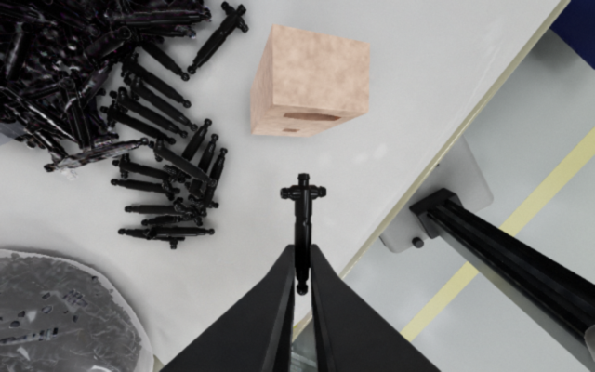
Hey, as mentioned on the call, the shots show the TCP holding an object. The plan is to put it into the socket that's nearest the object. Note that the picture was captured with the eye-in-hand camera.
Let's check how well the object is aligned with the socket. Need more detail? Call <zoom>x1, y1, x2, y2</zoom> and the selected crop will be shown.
<zoom>170, 80, 460, 370</zoom>
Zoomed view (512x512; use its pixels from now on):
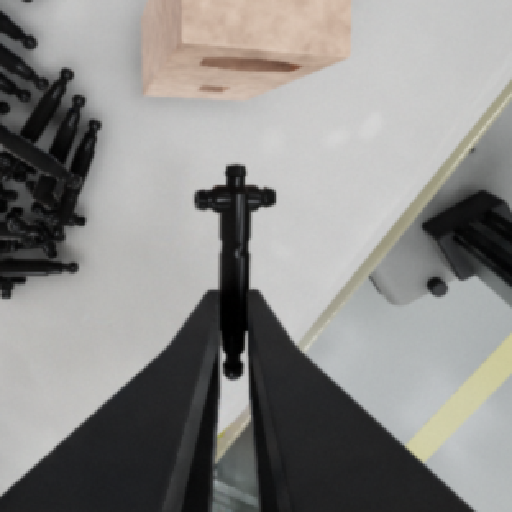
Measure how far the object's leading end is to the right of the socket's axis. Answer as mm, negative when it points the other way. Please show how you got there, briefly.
Leading end at (235, 164), socket at (251, 65)
Gap along the axis ≈ 25.2 mm
Pushed straight in, it lands at (236, 64)
Its miss has a component of 14.7 px left
Scale that way ≈ 3.95 px/mm
Offset = 14.7 / 3.95 = 3.7 mm
Answer: -3.7
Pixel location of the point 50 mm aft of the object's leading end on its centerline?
(233, 348)
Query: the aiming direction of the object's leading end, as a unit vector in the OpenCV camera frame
[0.01, -0.99, -0.12]
